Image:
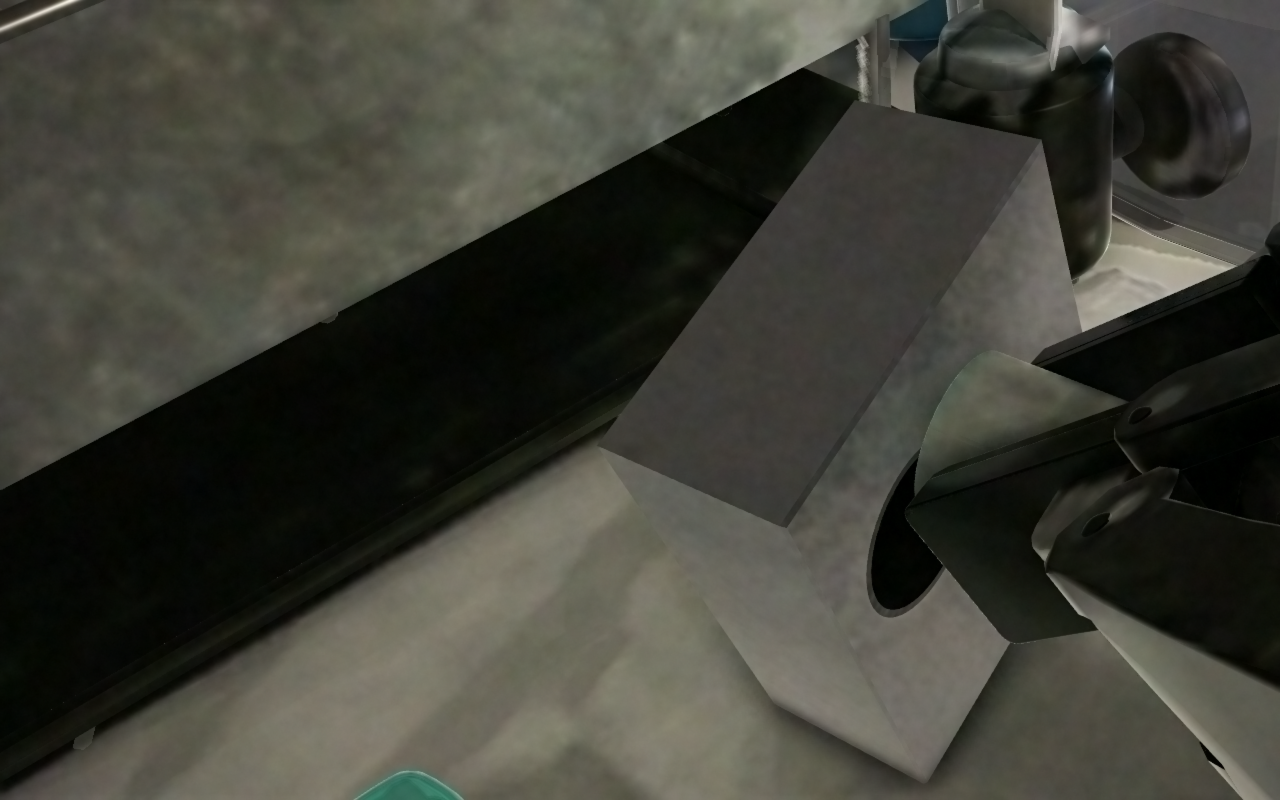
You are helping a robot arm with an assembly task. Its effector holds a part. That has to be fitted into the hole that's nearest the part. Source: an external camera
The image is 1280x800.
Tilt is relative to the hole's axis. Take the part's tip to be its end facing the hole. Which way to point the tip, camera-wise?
Away from the camera.
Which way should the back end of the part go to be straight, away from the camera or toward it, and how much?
Toward the camera, 4 degrees.
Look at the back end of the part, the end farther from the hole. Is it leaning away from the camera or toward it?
Away
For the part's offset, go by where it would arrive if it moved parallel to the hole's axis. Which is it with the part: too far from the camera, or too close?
Too close to the camera, 10.4 mm.
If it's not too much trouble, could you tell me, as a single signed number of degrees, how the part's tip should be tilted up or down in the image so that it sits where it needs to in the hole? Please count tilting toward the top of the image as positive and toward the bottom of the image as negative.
-3°
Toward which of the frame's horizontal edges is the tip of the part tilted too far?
Toward the top edge
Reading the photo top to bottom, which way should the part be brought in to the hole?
Toward the bottom
